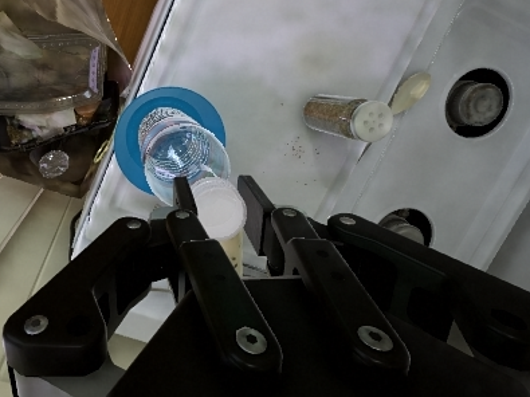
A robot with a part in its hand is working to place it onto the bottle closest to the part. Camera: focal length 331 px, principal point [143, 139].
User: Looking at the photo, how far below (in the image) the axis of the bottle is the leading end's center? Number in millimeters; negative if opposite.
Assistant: -4

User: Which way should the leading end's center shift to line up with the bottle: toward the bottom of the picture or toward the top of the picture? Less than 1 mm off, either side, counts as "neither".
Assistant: Down

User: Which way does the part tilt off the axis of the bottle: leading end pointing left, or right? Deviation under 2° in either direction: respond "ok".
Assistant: Right

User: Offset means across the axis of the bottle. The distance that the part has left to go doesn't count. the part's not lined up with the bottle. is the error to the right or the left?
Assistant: to the left

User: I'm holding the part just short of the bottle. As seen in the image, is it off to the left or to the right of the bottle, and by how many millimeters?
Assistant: To the left, 3 mm

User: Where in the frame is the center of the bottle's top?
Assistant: [202, 189]

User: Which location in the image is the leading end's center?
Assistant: [212, 204]

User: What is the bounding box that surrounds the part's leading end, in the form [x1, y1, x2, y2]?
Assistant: [183, 176, 240, 230]

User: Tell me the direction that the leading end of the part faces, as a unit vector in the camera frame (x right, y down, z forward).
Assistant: [0.01, -0.15, 0.99]

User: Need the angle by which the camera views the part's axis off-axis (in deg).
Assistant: 22

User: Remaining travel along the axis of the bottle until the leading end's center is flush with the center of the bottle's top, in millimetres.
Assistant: 33 mm

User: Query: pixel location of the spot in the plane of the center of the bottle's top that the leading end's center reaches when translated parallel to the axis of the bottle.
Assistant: [197, 183]

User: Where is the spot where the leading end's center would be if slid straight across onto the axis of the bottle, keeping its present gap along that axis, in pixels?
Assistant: [217, 211]

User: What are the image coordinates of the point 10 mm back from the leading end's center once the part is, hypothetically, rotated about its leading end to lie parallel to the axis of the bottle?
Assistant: [217, 212]
